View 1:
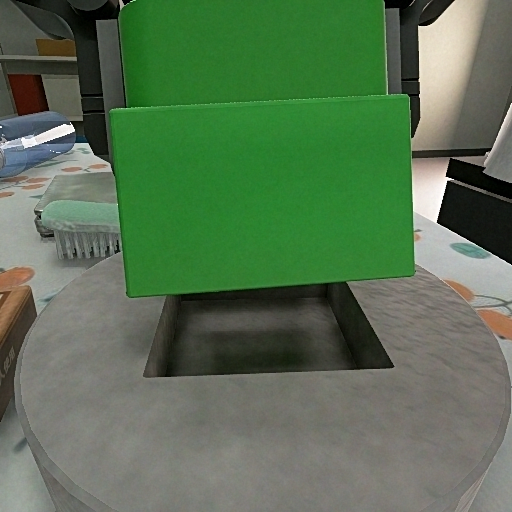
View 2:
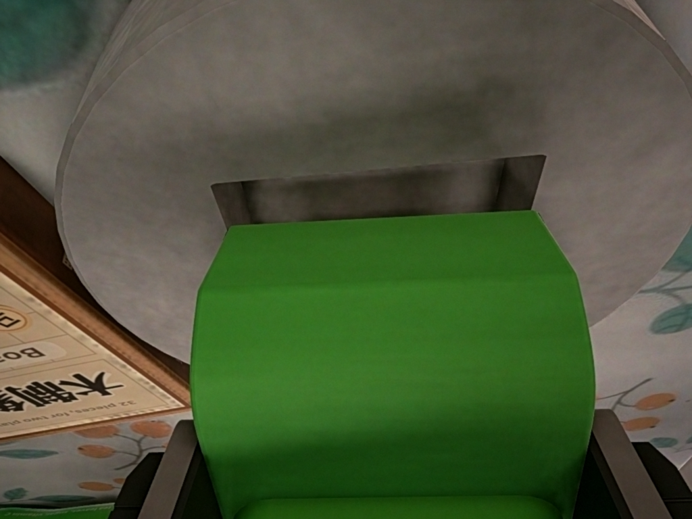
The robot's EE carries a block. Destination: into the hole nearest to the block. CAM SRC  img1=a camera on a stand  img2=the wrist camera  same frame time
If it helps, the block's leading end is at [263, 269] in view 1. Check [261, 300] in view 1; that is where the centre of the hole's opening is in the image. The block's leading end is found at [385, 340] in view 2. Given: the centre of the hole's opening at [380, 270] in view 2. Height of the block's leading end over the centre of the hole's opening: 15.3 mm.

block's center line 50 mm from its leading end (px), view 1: [251, 98]
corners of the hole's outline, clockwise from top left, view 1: [177, 258], [331, 255], [395, 368], [142, 377]
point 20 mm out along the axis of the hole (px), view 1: [262, 246]
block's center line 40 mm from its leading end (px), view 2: [392, 493]
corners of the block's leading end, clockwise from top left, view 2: [228, 225], [538, 208], [512, 432], [272, 438]
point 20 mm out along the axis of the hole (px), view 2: [389, 345]
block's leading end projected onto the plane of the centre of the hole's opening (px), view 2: [380, 285]
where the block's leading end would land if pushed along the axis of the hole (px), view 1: [262, 311]

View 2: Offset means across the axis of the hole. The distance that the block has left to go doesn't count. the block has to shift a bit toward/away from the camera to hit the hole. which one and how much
toward, 6.2 mm

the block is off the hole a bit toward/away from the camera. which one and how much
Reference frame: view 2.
away, 6.2 mm

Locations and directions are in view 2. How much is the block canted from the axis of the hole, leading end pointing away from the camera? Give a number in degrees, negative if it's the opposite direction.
22

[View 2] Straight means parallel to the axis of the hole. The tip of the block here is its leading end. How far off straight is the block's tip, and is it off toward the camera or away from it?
22°, away from the camera

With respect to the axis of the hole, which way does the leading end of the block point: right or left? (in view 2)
right

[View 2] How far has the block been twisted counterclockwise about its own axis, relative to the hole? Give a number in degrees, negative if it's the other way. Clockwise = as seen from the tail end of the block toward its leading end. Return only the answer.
0

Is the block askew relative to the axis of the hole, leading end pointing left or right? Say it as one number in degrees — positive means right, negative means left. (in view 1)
5
